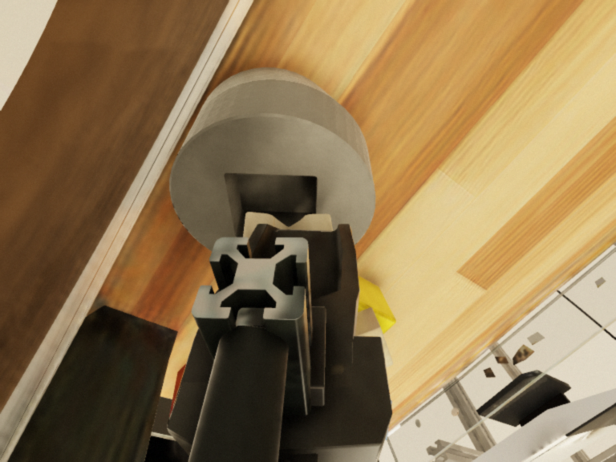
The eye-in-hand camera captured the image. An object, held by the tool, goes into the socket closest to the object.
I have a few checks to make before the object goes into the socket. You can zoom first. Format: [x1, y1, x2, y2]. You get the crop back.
[170, 90, 420, 340]
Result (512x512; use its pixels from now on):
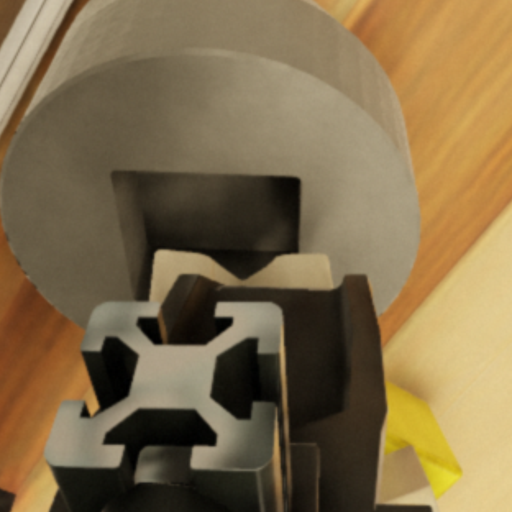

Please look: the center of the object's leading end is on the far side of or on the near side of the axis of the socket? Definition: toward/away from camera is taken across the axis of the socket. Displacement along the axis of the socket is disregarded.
far side

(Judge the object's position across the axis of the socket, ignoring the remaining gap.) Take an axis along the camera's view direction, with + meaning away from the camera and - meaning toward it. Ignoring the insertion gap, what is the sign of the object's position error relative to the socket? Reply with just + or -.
+

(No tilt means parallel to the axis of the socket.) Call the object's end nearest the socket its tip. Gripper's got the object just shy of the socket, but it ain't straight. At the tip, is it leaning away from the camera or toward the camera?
Away

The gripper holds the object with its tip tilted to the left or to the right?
The tip is tilted to the left.

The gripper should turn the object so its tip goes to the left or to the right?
So the tip goes to the right.

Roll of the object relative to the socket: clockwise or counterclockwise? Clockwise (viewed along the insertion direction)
clockwise

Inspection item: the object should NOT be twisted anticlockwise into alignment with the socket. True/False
False

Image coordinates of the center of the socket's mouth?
(211, 245)

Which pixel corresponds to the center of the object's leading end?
(240, 313)

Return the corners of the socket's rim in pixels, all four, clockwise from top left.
(109, 169), (304, 176), (296, 308), (133, 302)

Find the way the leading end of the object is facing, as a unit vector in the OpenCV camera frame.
[-0.06, -0.67, 0.74]

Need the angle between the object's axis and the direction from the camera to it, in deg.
44

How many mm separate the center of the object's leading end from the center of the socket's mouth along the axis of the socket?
11.5 mm

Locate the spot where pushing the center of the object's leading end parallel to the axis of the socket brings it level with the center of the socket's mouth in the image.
(244, 261)
